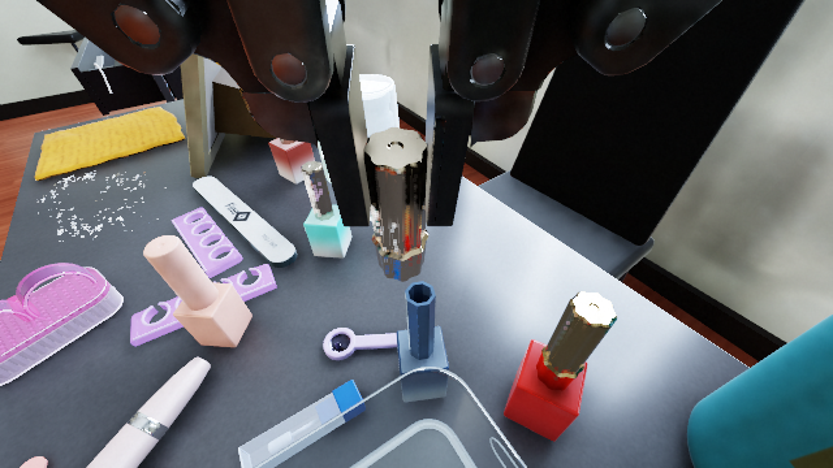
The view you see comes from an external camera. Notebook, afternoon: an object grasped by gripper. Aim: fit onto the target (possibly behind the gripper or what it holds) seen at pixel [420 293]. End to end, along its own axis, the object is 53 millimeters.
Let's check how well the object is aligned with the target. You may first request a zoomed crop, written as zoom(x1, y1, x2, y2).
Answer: zoom(280, 130, 530, 380)
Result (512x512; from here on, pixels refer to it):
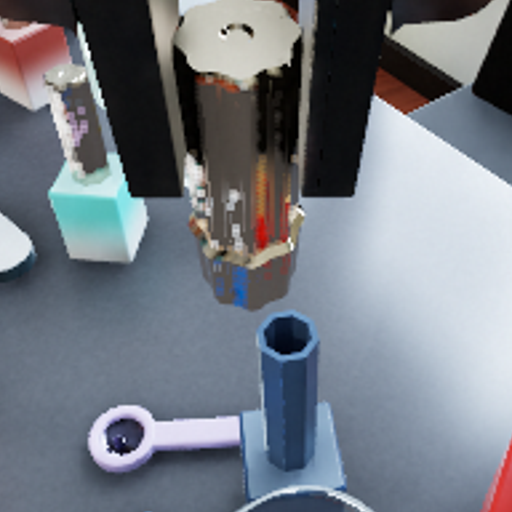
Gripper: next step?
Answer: Tilt the object's upper end 11° to the far side, pivoting on its leading end. Move the object 6.8 mm right and 4.6 mm to the far side. Then push it straight on.
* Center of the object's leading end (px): x=249, y=269
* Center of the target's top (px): x=287, y=334
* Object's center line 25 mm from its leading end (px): x=245, y=183
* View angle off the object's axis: 31°
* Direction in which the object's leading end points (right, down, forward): [-0.01, 0.58, 0.82]
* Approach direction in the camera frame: [0.02, 0.72, 0.69]
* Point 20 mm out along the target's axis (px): x=286, y=272
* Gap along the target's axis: 26.6 mm
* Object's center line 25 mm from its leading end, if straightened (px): x=241, y=160
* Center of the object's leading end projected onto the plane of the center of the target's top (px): x=256, y=354
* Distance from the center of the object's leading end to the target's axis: 8.2 mm
